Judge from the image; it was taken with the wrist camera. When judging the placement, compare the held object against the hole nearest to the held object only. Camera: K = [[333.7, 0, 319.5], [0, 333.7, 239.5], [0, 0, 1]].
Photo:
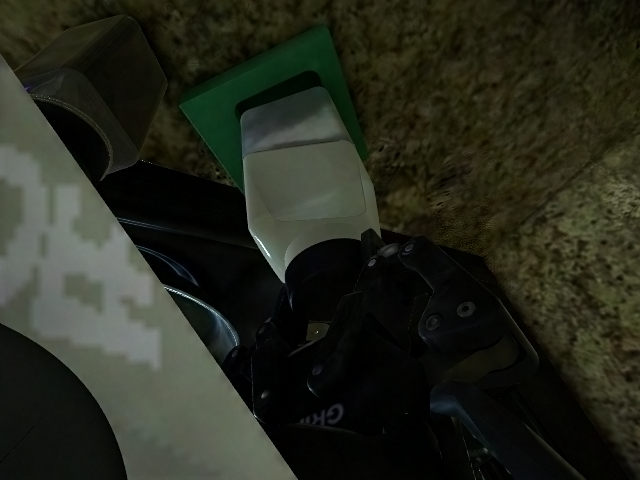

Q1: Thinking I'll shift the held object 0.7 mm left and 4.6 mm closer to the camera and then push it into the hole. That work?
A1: Not yet. Swing the held object's rear end 3° closer to the camera, pivoting on its leading end. Twist it 7° counterclockwise, as seen from its rear end. Then make that move, and slide it straight in.
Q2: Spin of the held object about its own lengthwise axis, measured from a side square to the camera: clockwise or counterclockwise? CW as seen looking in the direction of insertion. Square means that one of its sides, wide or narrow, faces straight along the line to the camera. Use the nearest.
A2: Counterclockwise
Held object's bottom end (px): [293, 136]
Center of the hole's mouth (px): [291, 127]
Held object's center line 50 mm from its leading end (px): [303, 170]
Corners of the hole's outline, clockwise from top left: [228, 107], [315, 65], [345, 145], [271, 177]
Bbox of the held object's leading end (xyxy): [237, 82, 341, 180]
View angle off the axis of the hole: 27°
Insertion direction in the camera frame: [-0.16, -0.70, 0.69]
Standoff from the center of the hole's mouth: 7.2 mm
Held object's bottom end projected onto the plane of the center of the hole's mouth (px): [292, 132]
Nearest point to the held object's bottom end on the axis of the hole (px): [292, 131]
